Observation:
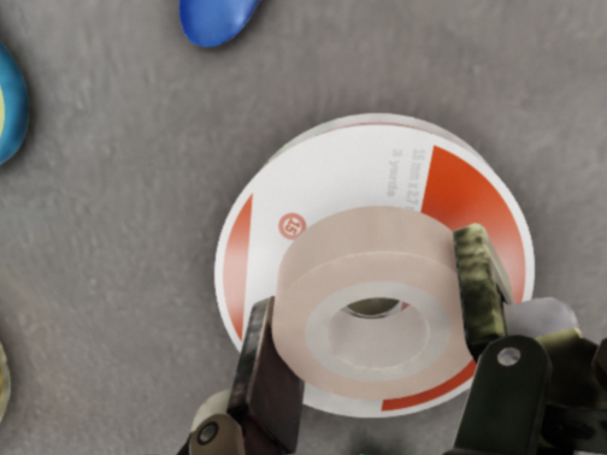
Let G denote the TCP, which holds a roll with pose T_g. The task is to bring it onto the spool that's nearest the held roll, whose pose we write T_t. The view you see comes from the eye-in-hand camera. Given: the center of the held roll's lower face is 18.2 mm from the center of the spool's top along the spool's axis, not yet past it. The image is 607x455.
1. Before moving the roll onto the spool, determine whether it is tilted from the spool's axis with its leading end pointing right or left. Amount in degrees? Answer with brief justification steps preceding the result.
Leading end at (373, 284)
10 mm back along its center line: (375, 310)
If it were straight, that would be at (374, 300)
The difference has a component of 0.2 px right
At about 3.84 px/mm, that's 0.2 / 3.84 = 0.1 mm
Its tail end leans asin(0.1 / 10) = 1° that way, so its leading end points left
=> 1 degree left
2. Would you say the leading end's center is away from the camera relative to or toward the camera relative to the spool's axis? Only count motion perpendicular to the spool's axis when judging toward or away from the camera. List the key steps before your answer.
Leading end at (373, 284), spool at (370, 287)
Gap along the axis ≈ 18.2 mm
Pushed straight on, it lands at (371, 261)
Its miss has a component of 26.3 px toward the camera
Scale that way ≈ 2.98 px/mm
Offset = 26.3 / 2.98 = 8.8 mm
=> Toward
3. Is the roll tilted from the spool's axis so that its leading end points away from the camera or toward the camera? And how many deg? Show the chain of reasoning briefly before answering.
Leading end at (373, 284)
10 mm back along its center line: (375, 310)
If it were straight, that would be at (374, 300)
The difference has a component of 10.7 px away from the camera
At about 3.44 px/mm, that's 10.7 / 3.44 = 3.1 mm
Its tail end leans asin(3.1 / 10) = 18° that way, so its leading end points toward the camera
=> 18 degrees toward
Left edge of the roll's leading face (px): (278, 291)
